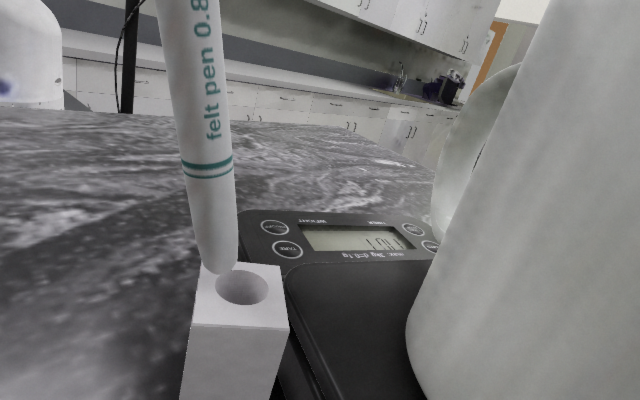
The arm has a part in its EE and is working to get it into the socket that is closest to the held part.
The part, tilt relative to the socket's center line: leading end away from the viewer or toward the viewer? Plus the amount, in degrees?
6° away
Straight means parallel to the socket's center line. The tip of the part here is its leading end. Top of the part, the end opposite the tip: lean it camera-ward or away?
Away
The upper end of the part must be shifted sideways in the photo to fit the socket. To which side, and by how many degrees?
Right, 13°
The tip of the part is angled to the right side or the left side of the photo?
It is angled to the right side.
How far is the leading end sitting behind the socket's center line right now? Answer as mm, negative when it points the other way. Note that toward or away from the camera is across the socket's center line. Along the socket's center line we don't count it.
-1
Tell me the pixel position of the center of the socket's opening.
(242, 286)
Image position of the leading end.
(221, 268)
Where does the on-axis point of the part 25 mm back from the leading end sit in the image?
(211, 185)
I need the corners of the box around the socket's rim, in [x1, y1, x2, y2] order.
[214, 269, 269, 305]
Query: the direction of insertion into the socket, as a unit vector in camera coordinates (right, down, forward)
[-0.26, 0.88, 0.39]
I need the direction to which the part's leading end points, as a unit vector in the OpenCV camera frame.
[-0.04, 0.86, 0.51]
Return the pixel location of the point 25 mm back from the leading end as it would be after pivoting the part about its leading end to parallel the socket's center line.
(237, 183)
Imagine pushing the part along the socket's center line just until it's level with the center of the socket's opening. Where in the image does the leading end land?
(218, 284)
